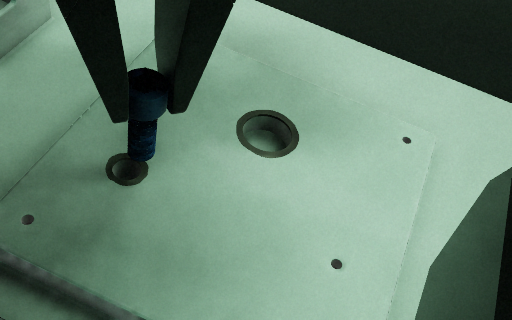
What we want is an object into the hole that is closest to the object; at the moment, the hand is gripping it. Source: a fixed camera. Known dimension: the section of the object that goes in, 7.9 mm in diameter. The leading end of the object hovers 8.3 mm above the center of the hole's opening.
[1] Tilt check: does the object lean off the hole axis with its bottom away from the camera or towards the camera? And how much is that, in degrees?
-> away, 1 deg
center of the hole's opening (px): [127, 168]
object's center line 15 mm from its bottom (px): [142, 117]
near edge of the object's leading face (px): [141, 163]
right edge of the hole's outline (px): [141, 168]
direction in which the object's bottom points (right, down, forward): [-0.18, 0.63, 0.76]
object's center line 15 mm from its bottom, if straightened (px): [142, 117]
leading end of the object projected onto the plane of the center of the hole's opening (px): [140, 169]
